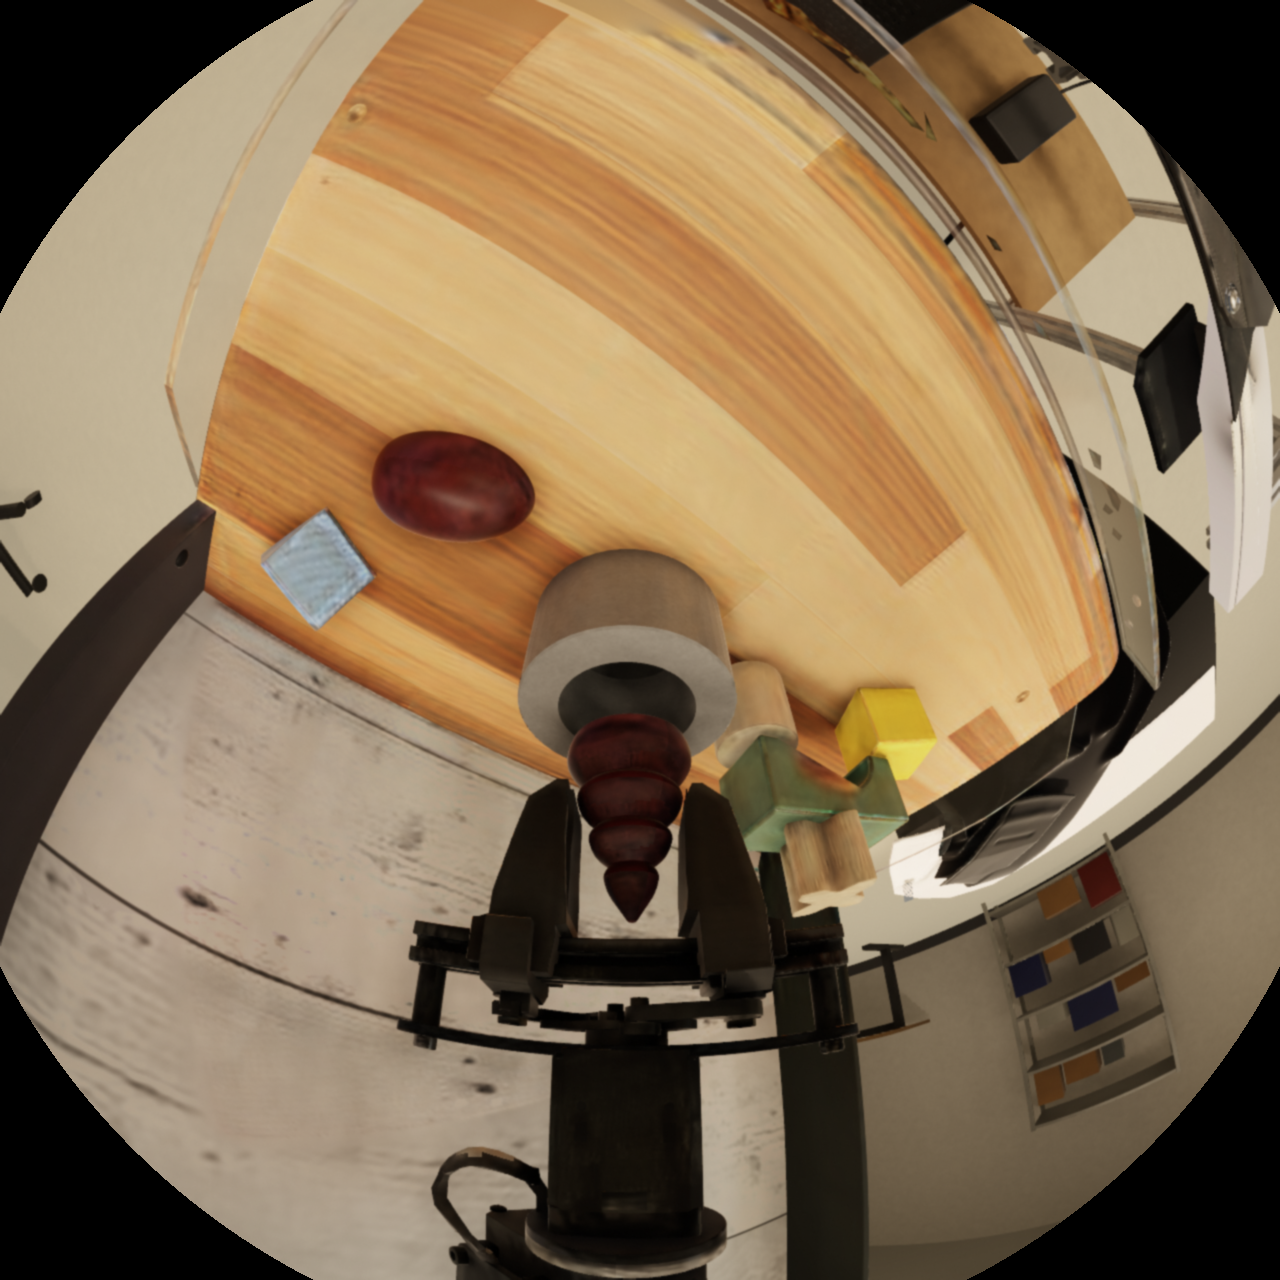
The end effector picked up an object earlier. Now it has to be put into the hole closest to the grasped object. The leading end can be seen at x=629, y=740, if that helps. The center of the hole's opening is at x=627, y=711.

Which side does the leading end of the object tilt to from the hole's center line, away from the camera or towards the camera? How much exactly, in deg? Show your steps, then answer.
Leading end at x=629, y=740
50 mm back along its center line: x=631, y=912
If it were straight, that would be at x=628, y=909
The difference has a component of 4.2 px away from the camera
At about 1.22 px/mm, that's 4.2 / 1.22 = 3.4 mm
Its back end leans asin(3.4 / 50) = 4° that way, so its leading end points towards the camera
Answer: 4° towards
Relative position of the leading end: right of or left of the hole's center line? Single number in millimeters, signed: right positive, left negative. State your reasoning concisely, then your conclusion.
Leading end at x=629, y=740, hole at x=627, y=711
Gap along the axis ≈ 4.6 mm
Pushed straight in, it lands at x=629, y=727
Its miss has a component of 2.2 px right
Scale that way ≈ 3.49 px/mm
Offset = 2.2 / 3.49 = 0.6 mm
Answer: 0.6
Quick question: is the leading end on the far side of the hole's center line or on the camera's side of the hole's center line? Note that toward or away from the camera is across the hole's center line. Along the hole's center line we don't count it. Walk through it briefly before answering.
Leading end at x=629, y=740, hole at x=627, y=711
Gap along the axis ≈ 4.6 mm
Pushed straight in, it lands at x=629, y=727
Its miss has a component of 16.0 px away from the camera
Scale that way ≈ 2.2 px/mm
Offset = 16.0 / 2.2 = 7.3 mm
Answer: Far side
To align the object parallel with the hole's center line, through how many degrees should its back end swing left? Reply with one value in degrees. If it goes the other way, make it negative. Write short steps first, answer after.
Leading end at x=629, y=740
50 mm back along its center line: x=631, y=912
If it were straight, that would be at x=628, y=909
The difference has a component of 3.1 px right
At about 4.3 px/mm, that's 3.1 / 4.3 = 0.7 mm
Its back end leans asin(0.7 / 50) = 1° that way, so its leading end points left
Answer: 1
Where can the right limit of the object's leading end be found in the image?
x=681, y=739
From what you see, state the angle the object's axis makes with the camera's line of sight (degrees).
57
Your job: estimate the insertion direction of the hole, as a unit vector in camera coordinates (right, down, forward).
[-0.01, -0.66, 0.75]
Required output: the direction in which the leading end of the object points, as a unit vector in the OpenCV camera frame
[-0.02, -0.71, 0.70]
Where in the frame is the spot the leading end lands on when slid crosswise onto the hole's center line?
x=626, y=724
